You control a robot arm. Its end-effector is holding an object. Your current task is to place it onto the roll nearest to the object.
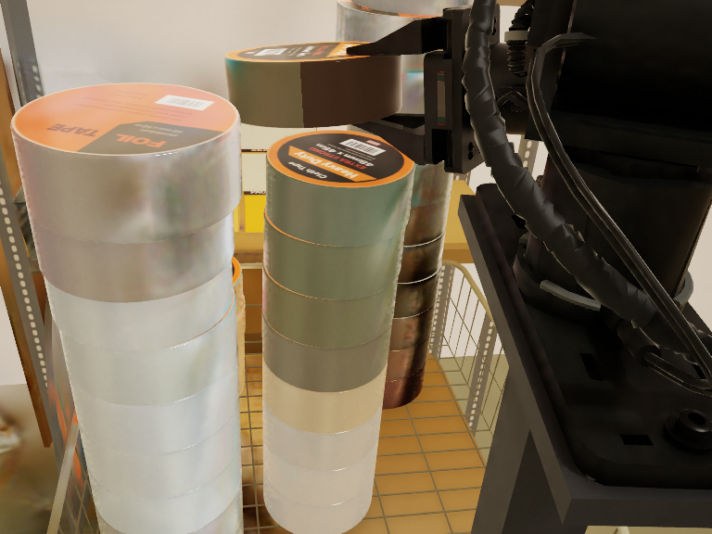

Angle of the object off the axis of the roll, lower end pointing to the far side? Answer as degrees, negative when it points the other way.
-7.8
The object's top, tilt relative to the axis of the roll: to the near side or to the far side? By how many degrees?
far side, 7.8°
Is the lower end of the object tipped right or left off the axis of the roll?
right
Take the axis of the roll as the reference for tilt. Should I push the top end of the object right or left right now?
Right
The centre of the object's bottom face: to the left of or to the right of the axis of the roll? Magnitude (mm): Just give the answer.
left, 21.5 mm
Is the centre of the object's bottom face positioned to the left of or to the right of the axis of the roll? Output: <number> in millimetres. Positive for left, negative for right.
21.5
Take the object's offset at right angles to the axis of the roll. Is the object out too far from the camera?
No
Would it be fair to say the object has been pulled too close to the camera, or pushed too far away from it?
pulled
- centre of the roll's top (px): (341, 155)
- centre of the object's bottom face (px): (316, 110)
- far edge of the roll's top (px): (341, 130)
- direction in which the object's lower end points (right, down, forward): [0.04, 0.91, 0.40]
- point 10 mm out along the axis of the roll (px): (341, 144)
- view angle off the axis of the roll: 67.9°
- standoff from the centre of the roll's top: 43.5 mm
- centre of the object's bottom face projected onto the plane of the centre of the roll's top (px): (314, 162)
